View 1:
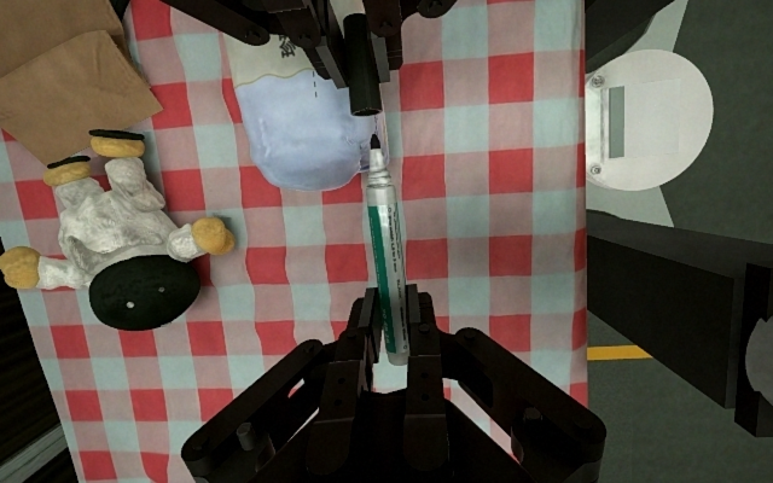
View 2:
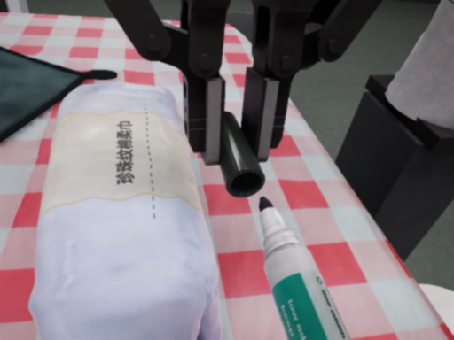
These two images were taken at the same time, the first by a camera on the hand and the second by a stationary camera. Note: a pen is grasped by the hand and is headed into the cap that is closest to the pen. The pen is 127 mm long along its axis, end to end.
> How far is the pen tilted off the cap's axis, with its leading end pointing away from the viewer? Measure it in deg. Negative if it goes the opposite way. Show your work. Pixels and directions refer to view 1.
If it were straight, the pen would be seen about 82° from end-on
It's seen about 84° from end-on
Its back end leans 84 - 82 = 2° away from the viewer, so its leading end points toward the viewer
=> -2
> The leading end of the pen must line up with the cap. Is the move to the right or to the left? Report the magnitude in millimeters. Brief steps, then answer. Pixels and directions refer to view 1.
Leading end at [373, 133], cap at [366, 113]
Gap along the axis ≈ 11.0 mm
Pushed straight in, it lands at [371, 111]
Its miss has a component of 4.7 px to the right
Scale that way ≈ 1.98 px/mm
Offset = 4.7 / 1.98 = 2.4 mm
=> left, 2.4 mm
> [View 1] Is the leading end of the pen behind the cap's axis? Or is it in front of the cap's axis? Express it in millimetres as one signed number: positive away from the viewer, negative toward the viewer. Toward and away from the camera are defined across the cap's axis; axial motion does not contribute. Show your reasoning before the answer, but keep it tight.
View 1: leading end at [373, 133], cap at [366, 113]
View 2: leading end at [262, 197], cap at [246, 183]
Let g be the gap along the axis, d the offset away from view 1's camera, and s the offset to the right in view 1
s ≈ 2.4 mm
In view 1 it looks 10.1 mm out along the axis: 0.98 g + 0.2 d = 10.1
In view 2 it looks 3.8 mm across the axis (right is positive): -0.49 d + 0.87 s = 3.8
Solving: g = 11.0 mm, d = -3.5 mm
=> -3.5
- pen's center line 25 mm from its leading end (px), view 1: [379, 183]
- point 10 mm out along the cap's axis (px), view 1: [369, 133]
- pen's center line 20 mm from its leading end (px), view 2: [279, 242]
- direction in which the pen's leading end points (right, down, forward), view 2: [-0.23, -0.69, 0.68]
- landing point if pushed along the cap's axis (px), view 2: [253, 177]
